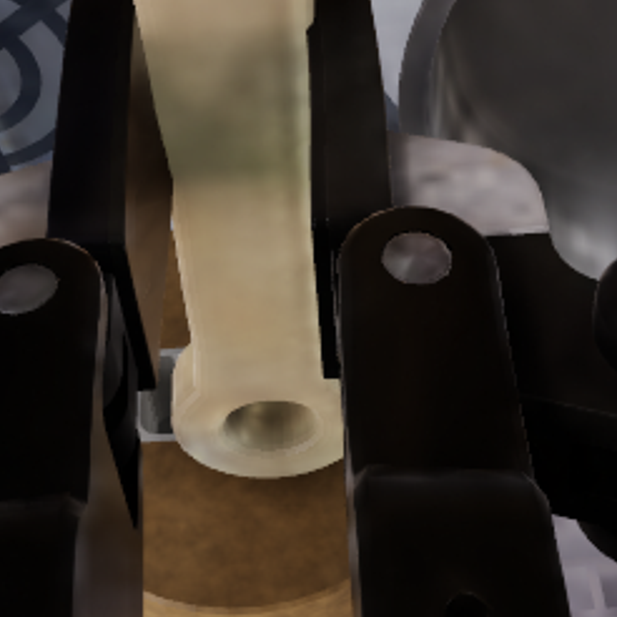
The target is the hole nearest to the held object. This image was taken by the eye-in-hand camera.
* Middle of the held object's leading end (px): (274, 451)

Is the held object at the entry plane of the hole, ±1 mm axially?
Yes
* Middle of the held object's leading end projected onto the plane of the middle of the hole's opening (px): (274, 454)

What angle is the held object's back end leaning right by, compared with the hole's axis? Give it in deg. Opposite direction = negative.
1

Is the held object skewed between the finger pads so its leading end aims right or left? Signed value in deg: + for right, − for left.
0

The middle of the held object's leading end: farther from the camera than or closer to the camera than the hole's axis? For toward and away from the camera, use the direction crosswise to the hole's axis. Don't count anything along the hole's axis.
Closer

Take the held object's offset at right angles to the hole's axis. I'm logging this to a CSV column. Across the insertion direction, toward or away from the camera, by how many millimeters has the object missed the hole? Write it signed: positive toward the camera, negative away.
11.7
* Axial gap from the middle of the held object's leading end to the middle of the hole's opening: 0.8 mm
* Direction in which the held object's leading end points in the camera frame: [0.07, 0.74, 0.67]

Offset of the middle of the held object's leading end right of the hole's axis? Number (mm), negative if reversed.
4.0

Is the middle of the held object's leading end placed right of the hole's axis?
Yes
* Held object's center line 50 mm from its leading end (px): (252, 225)
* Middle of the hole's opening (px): (239, 388)

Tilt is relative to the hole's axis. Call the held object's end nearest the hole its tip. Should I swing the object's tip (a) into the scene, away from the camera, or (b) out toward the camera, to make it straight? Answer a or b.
a
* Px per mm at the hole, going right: 6.5
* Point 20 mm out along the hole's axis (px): (229, 315)
